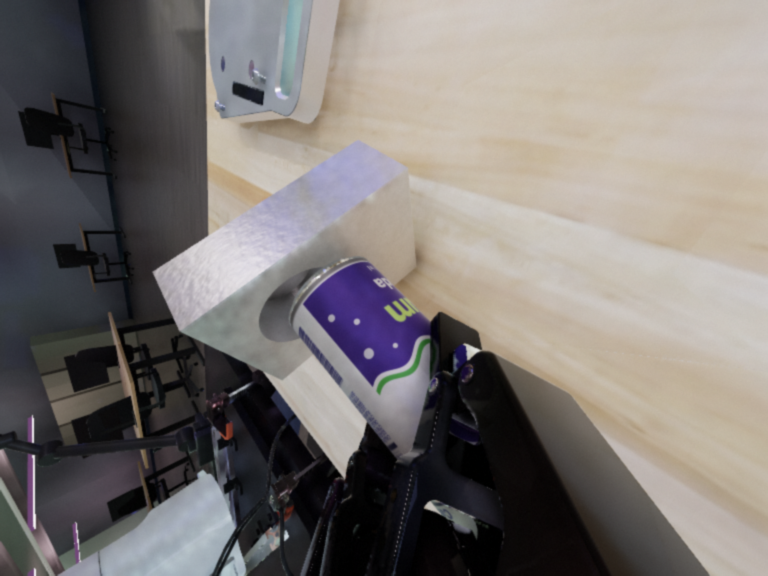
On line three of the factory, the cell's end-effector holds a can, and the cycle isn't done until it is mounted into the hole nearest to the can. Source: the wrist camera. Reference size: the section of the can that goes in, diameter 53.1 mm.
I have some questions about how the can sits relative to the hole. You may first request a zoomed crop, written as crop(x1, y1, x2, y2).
crop(170, 160, 510, 500)
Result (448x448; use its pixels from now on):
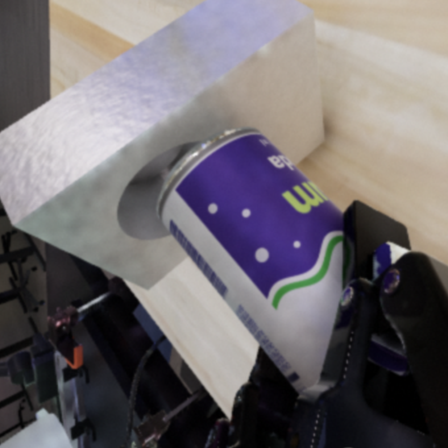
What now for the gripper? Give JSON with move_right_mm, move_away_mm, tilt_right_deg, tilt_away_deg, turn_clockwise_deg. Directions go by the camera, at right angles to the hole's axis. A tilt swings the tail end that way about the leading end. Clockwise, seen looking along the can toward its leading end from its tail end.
{"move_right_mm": -15.1, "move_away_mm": 9.3, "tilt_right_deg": 0, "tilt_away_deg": -11, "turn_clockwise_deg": 0}
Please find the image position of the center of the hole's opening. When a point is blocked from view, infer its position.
(179, 193)
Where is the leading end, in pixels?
(207, 169)
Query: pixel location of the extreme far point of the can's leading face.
(219, 186)
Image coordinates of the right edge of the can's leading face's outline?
(249, 134)
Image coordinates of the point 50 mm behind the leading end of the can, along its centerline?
(289, 260)
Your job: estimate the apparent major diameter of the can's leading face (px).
114 px
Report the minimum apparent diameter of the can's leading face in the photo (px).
50 px
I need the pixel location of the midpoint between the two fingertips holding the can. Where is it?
(331, 257)
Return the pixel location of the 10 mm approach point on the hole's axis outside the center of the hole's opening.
(191, 207)
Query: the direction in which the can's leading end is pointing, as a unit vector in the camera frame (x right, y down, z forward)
[-0.67, -0.67, 0.30]
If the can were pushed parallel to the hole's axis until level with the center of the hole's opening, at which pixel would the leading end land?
(198, 160)
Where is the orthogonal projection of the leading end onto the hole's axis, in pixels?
(187, 202)
